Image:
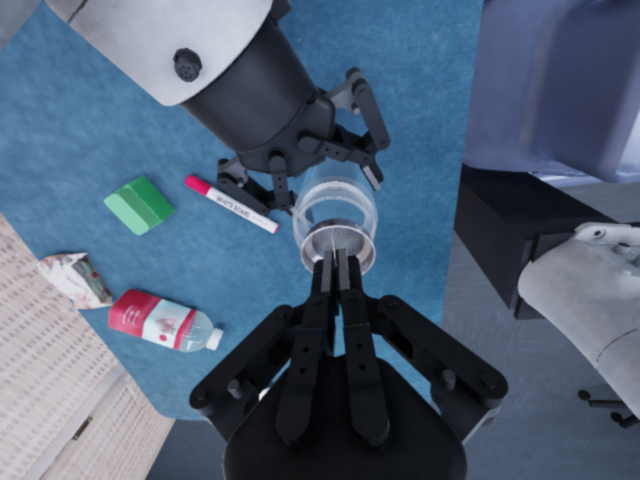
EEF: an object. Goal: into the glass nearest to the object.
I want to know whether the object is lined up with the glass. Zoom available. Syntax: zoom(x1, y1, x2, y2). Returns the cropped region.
zoom(250, 120, 420, 290)
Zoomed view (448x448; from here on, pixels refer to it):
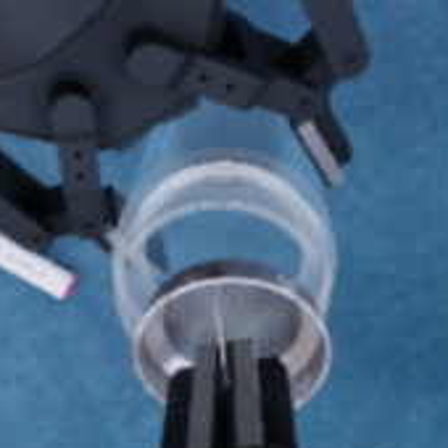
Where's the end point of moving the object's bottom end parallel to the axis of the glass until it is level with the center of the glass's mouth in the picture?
x=232, y=300
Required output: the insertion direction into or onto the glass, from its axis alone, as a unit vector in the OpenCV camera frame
[0.08, -0.52, 0.85]
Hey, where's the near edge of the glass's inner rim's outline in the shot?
x=225, y=209
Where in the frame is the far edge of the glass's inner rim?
x=216, y=378
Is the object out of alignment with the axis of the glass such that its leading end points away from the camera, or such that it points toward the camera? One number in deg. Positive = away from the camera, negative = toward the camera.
-7.6
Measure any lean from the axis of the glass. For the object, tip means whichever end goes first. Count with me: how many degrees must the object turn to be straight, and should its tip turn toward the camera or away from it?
7.6 degrees, away from the camera.
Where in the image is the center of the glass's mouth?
x=220, y=299
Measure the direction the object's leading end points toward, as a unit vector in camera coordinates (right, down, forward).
[0.06, -0.63, 0.78]
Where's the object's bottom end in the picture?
x=231, y=322
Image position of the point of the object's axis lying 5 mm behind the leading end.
x=231, y=334
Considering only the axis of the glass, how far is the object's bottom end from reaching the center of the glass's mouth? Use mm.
12 mm
